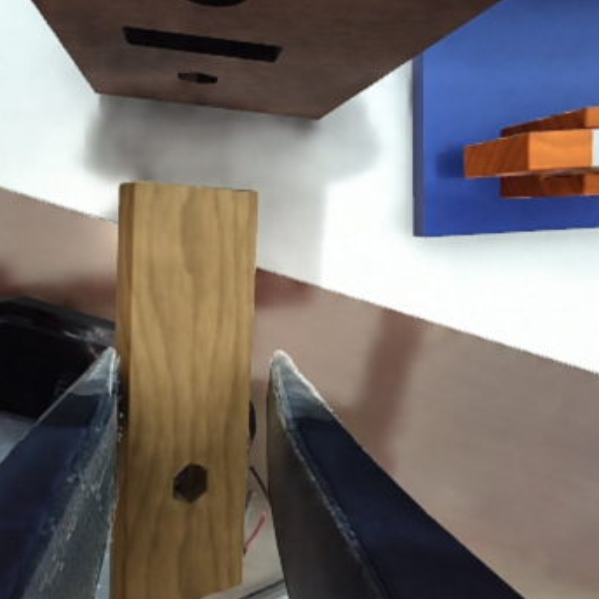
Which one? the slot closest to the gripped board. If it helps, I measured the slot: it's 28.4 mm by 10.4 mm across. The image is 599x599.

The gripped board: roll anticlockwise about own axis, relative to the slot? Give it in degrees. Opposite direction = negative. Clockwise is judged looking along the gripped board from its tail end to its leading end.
-26

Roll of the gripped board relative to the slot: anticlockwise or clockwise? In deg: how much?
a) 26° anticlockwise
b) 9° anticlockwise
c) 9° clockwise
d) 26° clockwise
d

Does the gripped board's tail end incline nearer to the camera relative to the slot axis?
Yes

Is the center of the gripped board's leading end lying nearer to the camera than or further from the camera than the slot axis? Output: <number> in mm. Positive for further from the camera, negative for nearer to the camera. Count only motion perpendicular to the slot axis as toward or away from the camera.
0

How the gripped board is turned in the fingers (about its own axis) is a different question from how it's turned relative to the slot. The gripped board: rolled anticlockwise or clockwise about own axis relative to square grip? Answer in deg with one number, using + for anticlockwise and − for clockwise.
-27

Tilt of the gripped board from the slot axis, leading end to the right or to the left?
Left

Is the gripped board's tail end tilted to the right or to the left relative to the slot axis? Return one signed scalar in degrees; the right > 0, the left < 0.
+4

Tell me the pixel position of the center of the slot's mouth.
(202, 45)

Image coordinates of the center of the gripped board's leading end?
(191, 187)

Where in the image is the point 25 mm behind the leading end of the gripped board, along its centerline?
(186, 318)

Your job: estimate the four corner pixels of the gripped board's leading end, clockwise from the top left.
(118, 182), (134, 179), (260, 191), (238, 193)

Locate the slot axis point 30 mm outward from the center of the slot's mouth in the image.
(186, 209)

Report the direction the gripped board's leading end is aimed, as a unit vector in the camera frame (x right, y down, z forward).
[0.04, -1.00, -0.07]

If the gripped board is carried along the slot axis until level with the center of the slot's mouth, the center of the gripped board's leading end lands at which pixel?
(204, 46)
